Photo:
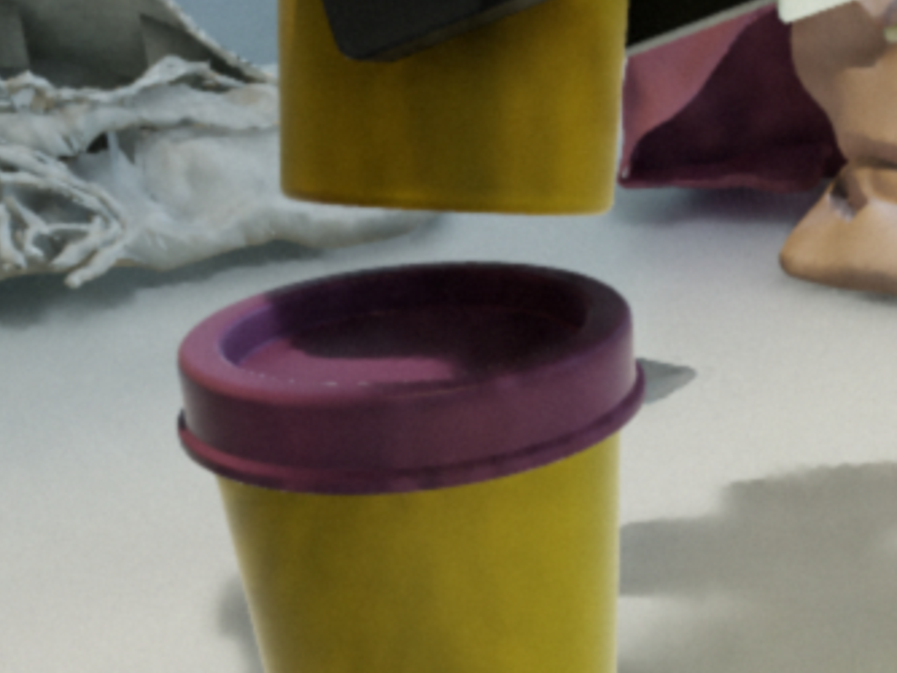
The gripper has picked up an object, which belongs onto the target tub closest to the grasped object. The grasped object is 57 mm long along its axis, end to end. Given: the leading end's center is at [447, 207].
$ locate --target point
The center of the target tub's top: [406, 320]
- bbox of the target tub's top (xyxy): [174, 258, 627, 397]
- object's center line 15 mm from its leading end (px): [452, 67]
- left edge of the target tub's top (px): [174, 342]
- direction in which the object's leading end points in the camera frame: [-0.05, 0.99, 0.16]
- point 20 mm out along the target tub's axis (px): [384, 128]
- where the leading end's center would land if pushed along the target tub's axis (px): [455, 280]
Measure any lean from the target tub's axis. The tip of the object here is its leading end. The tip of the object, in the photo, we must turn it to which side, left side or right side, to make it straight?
right
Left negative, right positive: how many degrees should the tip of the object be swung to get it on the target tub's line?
8°
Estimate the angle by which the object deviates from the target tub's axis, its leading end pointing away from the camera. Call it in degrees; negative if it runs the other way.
-12
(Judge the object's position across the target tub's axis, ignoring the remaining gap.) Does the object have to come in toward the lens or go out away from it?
in
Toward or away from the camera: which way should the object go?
Toward the camera
